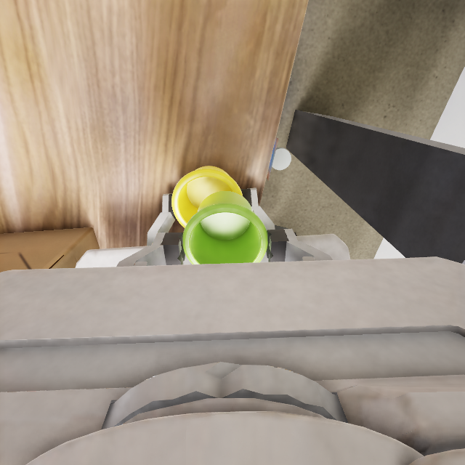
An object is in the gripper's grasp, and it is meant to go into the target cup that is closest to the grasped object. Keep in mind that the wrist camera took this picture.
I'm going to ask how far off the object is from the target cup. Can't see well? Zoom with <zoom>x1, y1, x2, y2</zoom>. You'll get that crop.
<zoom>130, 90, 280, 240</zoom>
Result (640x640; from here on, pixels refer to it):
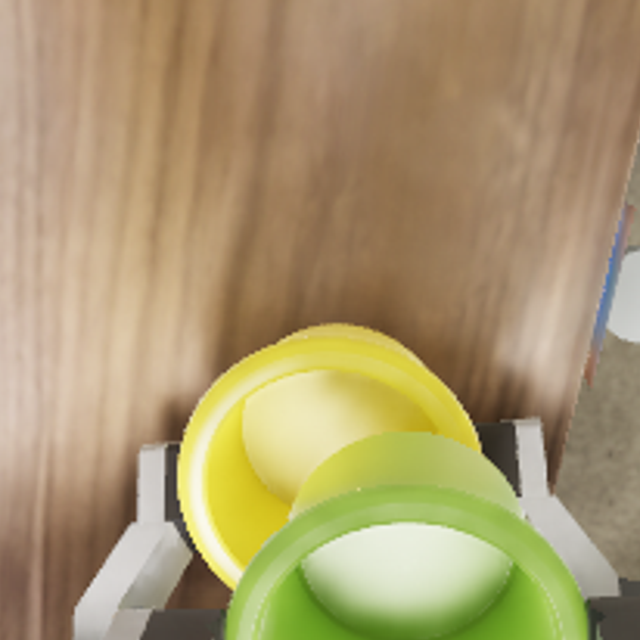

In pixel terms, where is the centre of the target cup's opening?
(332, 493)

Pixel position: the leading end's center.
(406, 543)

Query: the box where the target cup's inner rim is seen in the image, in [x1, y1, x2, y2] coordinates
[205, 371, 456, 604]

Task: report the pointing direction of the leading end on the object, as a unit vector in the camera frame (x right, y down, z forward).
[-0.03, -0.49, 0.87]

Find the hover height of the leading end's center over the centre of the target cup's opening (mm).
17.9 mm

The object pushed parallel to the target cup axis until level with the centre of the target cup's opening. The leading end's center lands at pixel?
(405, 501)

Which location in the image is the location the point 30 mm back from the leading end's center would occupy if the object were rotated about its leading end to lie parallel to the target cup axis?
(408, 629)
